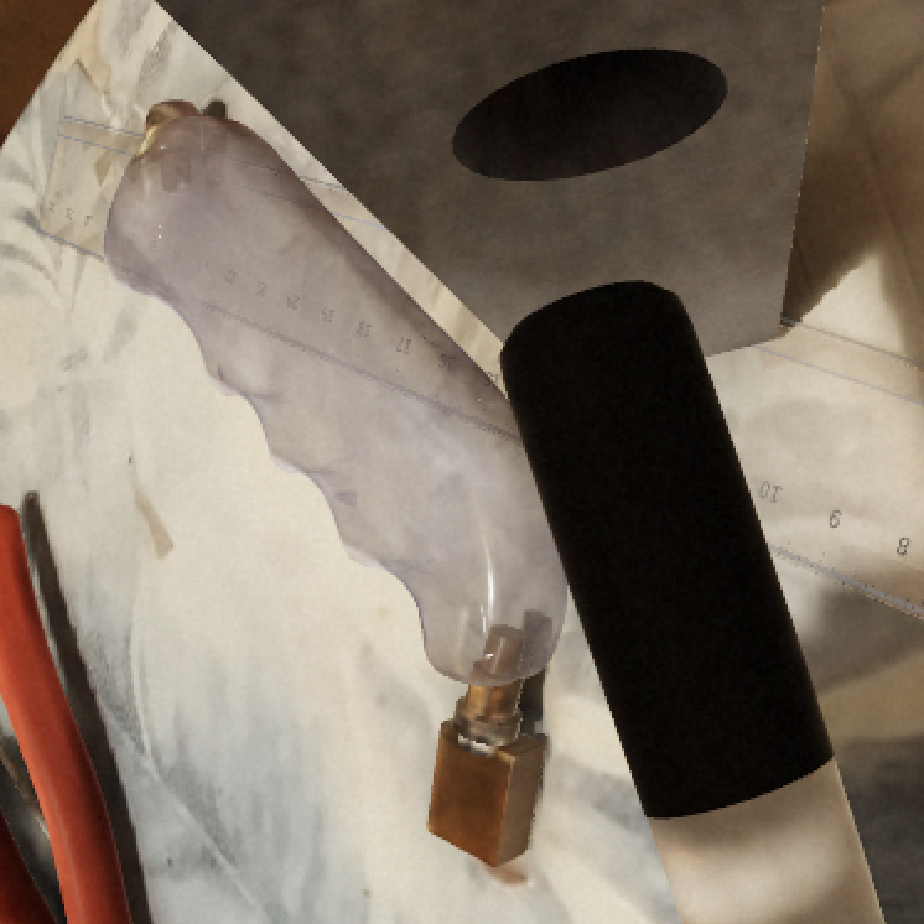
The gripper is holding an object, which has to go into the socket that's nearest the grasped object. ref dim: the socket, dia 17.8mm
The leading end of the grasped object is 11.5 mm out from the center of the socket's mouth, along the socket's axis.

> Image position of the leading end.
(584, 312)
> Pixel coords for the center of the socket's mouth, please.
(591, 120)
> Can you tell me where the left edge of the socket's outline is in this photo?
(454, 156)
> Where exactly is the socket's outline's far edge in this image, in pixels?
(601, 171)
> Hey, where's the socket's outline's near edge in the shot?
(578, 56)
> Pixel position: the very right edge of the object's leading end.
(674, 281)
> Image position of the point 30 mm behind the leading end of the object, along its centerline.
(736, 775)
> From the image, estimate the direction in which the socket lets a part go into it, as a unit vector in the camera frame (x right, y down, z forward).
[-0.23, -0.96, 0.15]
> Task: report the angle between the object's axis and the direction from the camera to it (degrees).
75.1 deg
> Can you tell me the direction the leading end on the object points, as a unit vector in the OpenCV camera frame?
[-0.31, -0.94, 0.15]
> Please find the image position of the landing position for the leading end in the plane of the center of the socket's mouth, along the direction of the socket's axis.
(543, 147)
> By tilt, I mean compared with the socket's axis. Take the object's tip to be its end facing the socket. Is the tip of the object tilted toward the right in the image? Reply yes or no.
no
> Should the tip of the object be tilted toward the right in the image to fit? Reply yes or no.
yes
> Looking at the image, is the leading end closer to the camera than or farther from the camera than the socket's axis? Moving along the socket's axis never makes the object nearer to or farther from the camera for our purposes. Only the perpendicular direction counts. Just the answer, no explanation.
farther
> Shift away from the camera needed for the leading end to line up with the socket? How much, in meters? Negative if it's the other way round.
-0.002
